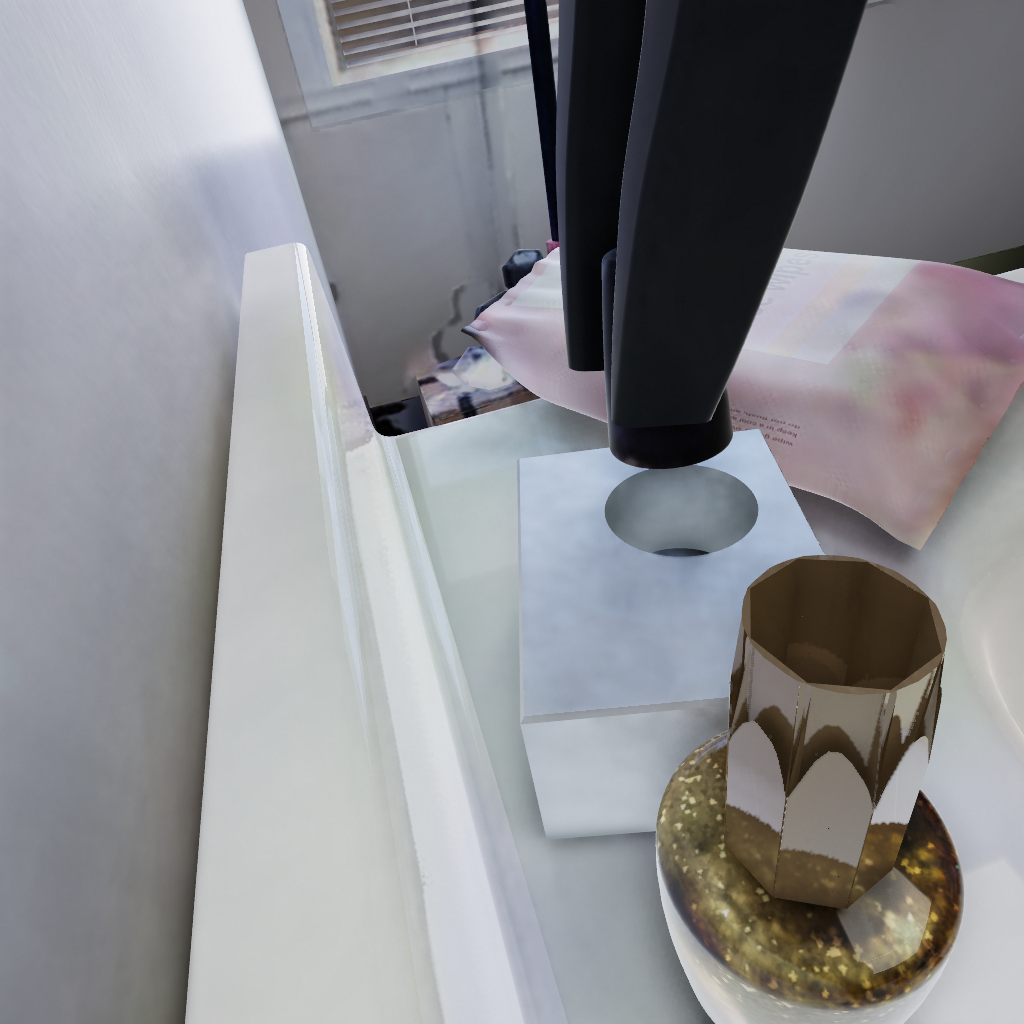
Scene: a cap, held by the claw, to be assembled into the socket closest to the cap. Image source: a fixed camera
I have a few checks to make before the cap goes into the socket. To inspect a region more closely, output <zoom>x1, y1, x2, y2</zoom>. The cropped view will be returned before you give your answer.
<zoom>590, 340, 840, 590</zoom>
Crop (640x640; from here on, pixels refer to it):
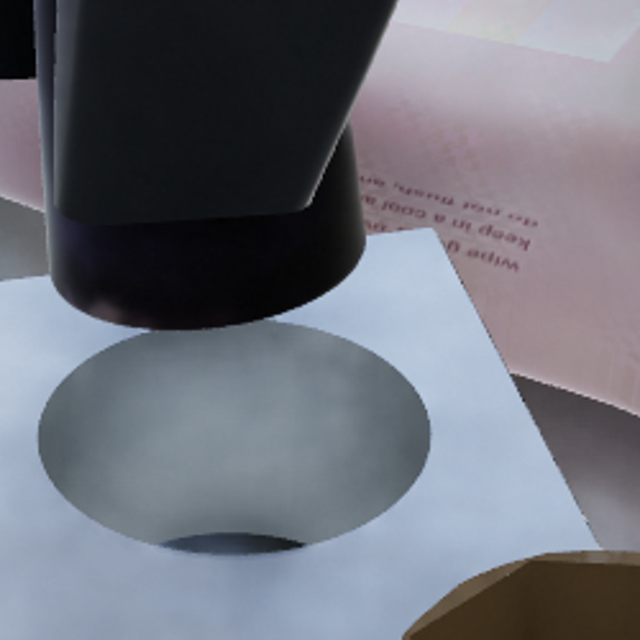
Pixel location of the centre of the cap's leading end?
(205, 258)
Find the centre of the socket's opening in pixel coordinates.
(229, 427)
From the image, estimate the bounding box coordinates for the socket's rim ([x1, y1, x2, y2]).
[37, 319, 431, 554]
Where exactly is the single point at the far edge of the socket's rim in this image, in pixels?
(227, 318)
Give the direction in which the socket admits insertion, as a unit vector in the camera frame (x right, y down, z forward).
[0.15, 0.79, 0.60]
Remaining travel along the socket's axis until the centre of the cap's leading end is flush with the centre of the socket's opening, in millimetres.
7.2 mm
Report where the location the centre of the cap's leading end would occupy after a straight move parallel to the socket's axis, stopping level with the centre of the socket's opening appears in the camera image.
(207, 339)
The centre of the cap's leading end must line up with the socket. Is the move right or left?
right
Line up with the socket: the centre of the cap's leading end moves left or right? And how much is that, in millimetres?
right, 1.5 mm
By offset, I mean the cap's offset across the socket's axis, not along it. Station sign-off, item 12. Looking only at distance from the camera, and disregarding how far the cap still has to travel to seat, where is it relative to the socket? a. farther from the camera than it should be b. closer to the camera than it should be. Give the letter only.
a
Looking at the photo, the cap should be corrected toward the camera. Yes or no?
Yes
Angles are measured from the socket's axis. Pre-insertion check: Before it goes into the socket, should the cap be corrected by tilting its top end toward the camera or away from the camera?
Its top end should be tilted 6° toward the camera.
